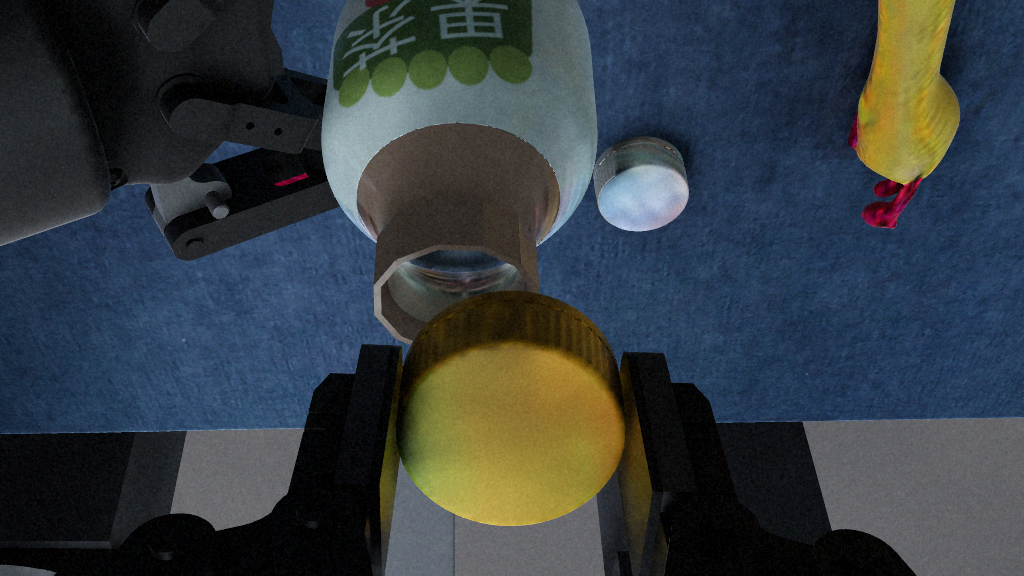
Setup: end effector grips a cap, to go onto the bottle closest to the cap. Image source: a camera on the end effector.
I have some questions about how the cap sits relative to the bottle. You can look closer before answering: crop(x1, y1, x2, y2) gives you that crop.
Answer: crop(220, 80, 690, 550)
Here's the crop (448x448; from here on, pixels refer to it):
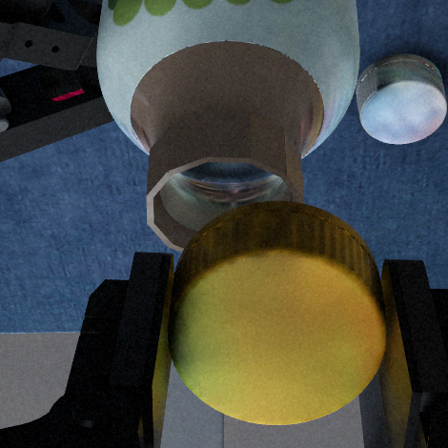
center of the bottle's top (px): (225, 212)
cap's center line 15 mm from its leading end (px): (277, 337)
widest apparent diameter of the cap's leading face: 206 px
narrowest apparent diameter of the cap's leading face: 172 px
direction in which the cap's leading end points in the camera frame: [-0.01, -0.47, 0.88]
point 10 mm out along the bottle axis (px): (225, 249)
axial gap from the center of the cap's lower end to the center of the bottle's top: 25.1 mm
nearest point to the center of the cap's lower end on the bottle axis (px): (225, 309)
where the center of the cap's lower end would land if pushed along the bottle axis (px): (272, 192)

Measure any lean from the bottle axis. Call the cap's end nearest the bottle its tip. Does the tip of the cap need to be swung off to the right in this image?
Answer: No.

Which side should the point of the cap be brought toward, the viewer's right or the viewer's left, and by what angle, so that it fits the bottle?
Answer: The viewer's left, 1.8°

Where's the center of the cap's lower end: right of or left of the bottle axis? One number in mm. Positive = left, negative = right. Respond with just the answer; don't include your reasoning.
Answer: -9.9

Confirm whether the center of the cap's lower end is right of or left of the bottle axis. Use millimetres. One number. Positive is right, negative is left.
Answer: +9.9

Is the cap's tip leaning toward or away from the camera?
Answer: It's leaning away from the camera.

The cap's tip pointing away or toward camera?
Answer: away

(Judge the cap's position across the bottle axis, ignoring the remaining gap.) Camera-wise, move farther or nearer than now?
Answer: Farther
